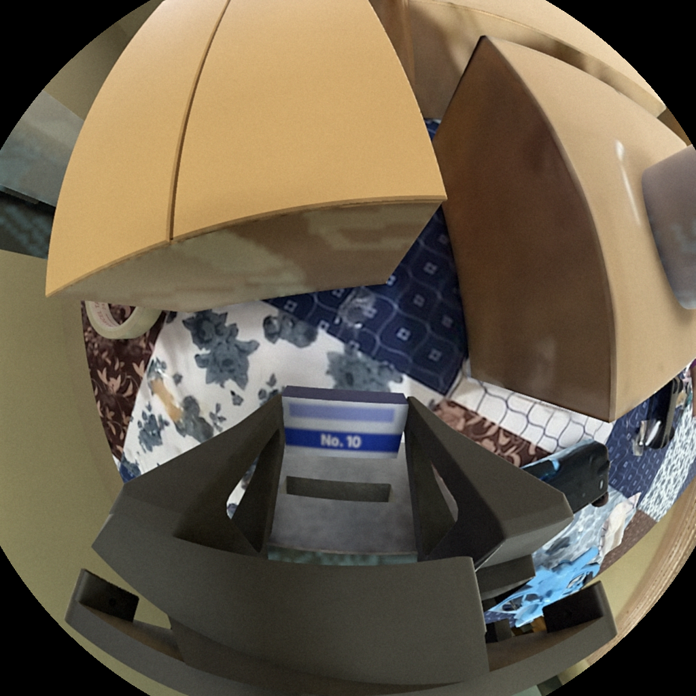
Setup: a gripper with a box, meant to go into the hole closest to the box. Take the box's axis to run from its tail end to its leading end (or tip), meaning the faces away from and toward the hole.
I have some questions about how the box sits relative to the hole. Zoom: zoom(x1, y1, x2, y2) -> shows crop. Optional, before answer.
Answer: zoom(190, 320, 430, 560)
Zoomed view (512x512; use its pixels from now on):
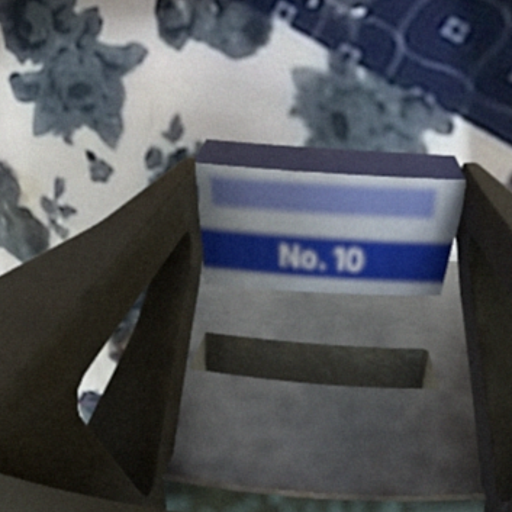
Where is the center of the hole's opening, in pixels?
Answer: [315, 362]
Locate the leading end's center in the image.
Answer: [323, 276]
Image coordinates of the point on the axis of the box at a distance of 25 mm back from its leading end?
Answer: [331, 171]
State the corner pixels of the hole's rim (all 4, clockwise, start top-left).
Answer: [205, 331], [427, 348], [439, 389], [188, 370]
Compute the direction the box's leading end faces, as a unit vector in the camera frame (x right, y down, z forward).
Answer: [-0.07, 0.97, 0.24]
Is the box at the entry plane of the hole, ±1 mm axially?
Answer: No
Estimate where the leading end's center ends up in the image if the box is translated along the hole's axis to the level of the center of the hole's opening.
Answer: [315, 369]
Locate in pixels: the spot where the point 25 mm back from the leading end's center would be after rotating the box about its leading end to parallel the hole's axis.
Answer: [333, 164]
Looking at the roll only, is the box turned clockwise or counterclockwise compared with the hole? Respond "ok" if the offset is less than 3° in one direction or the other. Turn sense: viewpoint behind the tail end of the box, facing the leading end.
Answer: ok
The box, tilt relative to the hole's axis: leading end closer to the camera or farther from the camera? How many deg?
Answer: Farther, 11°
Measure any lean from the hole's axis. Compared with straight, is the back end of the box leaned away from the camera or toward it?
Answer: Toward the camera
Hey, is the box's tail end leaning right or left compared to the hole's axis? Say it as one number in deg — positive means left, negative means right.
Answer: 1
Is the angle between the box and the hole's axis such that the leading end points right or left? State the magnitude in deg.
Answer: Right, 1°
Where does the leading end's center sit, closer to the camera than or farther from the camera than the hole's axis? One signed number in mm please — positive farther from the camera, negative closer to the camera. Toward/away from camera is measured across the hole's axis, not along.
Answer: -2.7
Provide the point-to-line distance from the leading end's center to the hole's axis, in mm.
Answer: 2.7 mm
